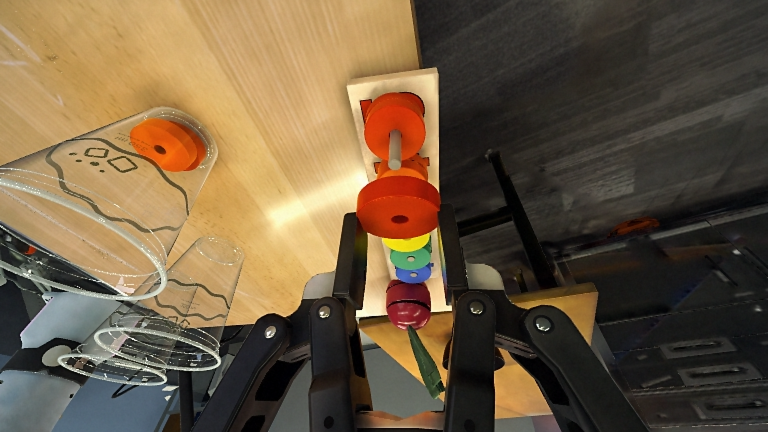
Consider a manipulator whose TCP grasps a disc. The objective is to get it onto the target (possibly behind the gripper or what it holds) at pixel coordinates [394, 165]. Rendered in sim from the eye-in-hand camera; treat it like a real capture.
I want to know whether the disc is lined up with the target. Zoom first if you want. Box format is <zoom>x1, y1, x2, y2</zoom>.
<zoom>300, 140, 430, 270</zoom>
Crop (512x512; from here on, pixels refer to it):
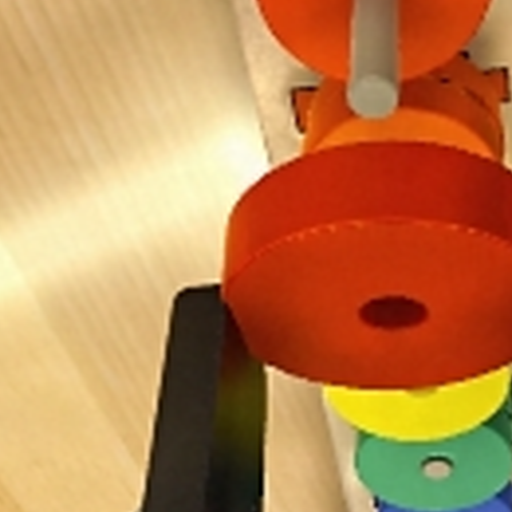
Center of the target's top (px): (373, 99)
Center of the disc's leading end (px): (387, 240)
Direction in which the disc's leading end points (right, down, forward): [0.02, -0.86, 0.51]
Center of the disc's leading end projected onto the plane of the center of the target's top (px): (389, 100)

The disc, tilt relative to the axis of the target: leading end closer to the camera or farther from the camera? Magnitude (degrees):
Closer, 15°

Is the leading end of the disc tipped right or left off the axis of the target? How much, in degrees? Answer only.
Left, 1°
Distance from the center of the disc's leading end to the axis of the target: 2.1 mm
